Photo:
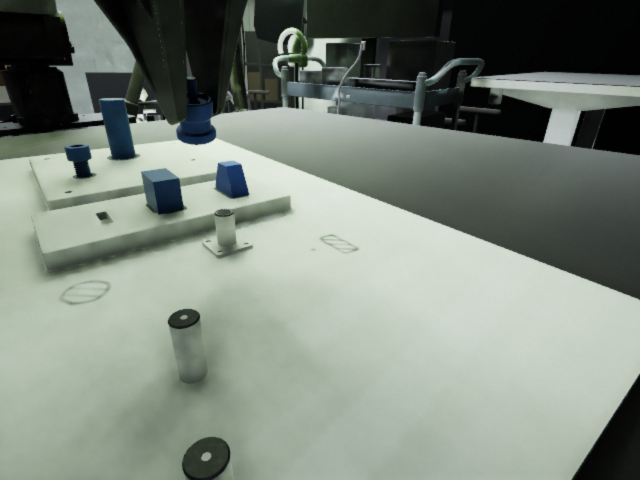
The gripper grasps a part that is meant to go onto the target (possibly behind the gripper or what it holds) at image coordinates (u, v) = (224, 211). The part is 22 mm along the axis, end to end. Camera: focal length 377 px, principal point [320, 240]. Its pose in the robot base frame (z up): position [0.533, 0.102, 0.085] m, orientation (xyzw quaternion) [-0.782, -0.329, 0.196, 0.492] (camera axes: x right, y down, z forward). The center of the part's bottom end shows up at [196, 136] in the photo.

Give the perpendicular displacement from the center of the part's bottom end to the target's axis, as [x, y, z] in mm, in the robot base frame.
[2.5, 7.0, 0.0]
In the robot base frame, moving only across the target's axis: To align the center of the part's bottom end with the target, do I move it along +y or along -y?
+y
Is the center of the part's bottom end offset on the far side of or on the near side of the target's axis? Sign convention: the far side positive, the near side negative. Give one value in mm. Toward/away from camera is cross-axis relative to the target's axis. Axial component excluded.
-1
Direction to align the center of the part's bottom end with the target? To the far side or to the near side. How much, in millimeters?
far side, 1 mm
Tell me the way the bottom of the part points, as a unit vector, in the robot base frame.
[-0.24, 0.10, -0.97]
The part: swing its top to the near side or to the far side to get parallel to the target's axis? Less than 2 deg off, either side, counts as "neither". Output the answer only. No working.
far side
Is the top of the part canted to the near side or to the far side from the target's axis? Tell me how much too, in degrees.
near side, 15 deg
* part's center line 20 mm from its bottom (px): [191, 84]
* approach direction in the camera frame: [-0.02, 0.90, 0.44]
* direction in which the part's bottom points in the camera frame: [-0.12, 0.76, 0.64]
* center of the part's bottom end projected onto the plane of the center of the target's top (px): [206, 214]
